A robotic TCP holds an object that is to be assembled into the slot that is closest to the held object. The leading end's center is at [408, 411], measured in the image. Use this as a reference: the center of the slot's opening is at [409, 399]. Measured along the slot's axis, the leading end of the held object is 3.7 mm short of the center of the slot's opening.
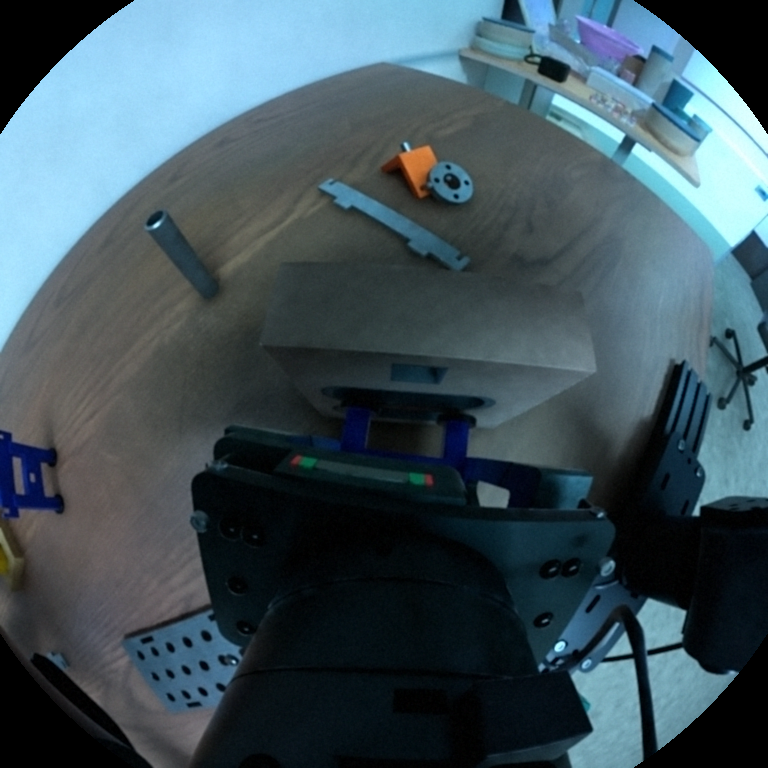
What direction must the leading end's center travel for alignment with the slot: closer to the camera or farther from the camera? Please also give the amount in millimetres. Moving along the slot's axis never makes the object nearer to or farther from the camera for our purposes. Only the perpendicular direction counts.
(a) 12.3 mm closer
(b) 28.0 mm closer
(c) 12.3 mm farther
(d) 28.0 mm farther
a
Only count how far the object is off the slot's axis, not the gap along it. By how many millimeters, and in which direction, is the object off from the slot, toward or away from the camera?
12.3 mm away from the camera
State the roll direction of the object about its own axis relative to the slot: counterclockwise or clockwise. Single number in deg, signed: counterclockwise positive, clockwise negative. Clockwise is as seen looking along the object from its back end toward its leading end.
0
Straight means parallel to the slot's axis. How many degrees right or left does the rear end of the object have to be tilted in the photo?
4° right.
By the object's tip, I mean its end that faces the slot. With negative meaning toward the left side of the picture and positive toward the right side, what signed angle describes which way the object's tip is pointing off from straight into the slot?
+4°
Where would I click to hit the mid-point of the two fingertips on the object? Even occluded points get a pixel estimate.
[401, 470]
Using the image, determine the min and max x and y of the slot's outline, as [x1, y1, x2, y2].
[332, 387, 484, 408]
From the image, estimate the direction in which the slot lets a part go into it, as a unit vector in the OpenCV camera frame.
[0.08, -0.95, 0.29]
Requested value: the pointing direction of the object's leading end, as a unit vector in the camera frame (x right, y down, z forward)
[0.14, -0.95, 0.29]
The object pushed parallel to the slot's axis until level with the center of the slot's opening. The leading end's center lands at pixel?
[409, 405]
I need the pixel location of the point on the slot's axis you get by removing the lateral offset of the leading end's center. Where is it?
[408, 406]
